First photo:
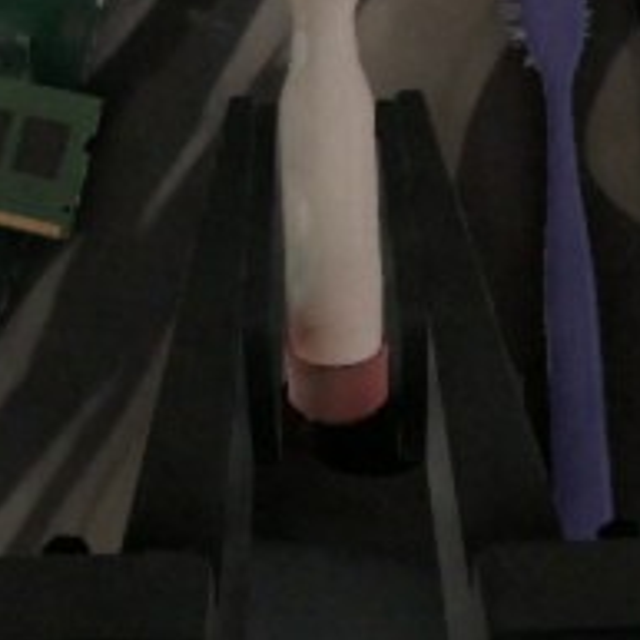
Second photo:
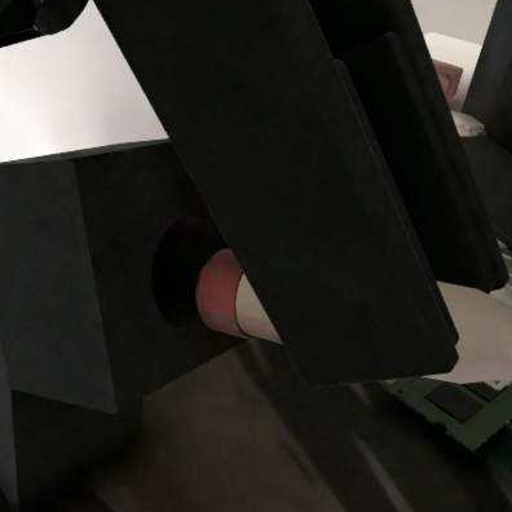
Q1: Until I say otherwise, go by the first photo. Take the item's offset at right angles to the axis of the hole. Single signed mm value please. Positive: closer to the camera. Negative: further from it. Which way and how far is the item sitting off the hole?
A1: -4.8

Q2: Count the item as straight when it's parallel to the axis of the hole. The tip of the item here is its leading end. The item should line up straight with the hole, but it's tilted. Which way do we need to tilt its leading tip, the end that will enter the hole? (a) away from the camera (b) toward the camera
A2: a

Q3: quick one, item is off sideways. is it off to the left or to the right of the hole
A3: to the left

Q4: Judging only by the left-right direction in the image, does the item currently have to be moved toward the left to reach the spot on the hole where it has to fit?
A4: No

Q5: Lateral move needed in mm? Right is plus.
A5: 4.6 mm
